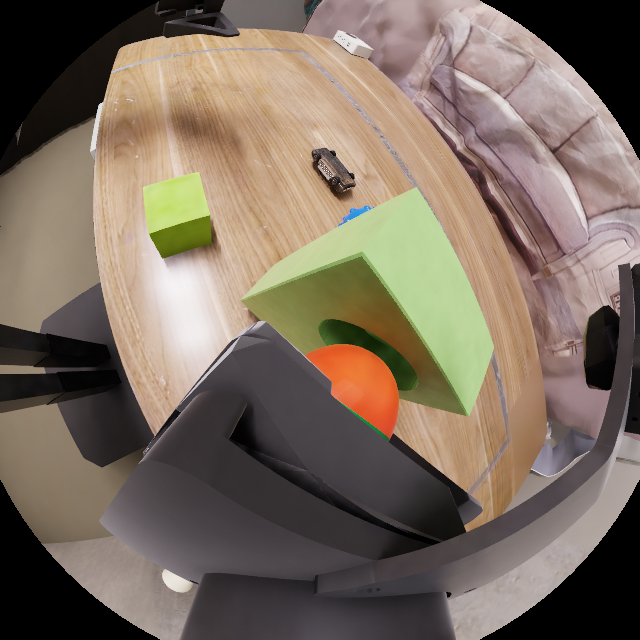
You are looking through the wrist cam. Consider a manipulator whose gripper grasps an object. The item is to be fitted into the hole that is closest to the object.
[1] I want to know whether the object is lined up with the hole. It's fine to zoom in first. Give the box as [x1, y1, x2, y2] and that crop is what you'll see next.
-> [280, 200, 490, 410]
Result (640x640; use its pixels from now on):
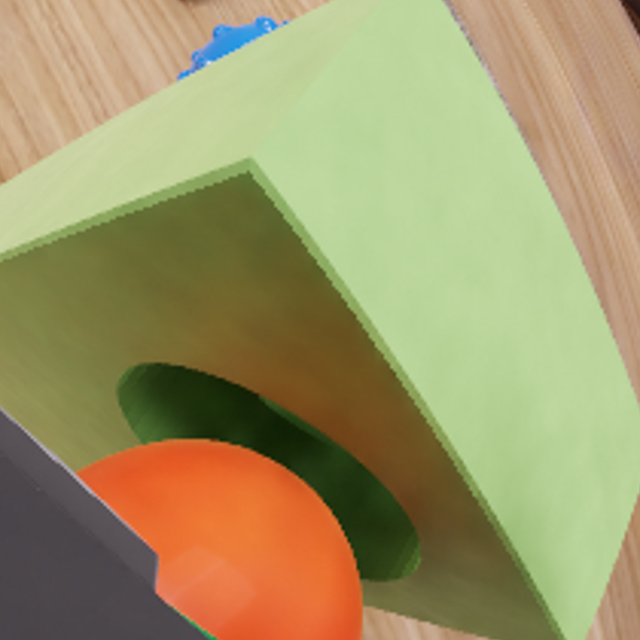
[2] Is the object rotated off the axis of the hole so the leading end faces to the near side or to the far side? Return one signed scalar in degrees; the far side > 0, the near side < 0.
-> -4
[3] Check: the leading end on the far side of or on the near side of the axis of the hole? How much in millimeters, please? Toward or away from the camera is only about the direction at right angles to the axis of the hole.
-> Near side, 11.4 mm
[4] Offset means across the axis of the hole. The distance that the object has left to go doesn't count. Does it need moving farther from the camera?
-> Yes.
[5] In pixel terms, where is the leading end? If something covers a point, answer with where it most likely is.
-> (284, 477)
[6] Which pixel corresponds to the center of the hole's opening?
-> (261, 483)
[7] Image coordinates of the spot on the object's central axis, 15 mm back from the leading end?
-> (231, 551)
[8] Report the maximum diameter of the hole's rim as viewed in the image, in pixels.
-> 352 px
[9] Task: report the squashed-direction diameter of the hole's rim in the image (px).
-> 125 px
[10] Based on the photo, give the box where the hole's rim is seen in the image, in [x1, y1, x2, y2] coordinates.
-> [116, 362, 419, 580]
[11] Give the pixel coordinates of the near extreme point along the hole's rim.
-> (300, 417)
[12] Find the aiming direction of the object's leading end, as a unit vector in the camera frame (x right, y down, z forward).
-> [0.61, -0.74, 0.27]
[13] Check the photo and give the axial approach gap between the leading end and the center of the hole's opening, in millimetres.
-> 1.0 mm
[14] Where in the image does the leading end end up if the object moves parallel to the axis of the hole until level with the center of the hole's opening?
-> (287, 472)
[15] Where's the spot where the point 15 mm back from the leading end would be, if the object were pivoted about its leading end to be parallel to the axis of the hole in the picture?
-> (235, 552)
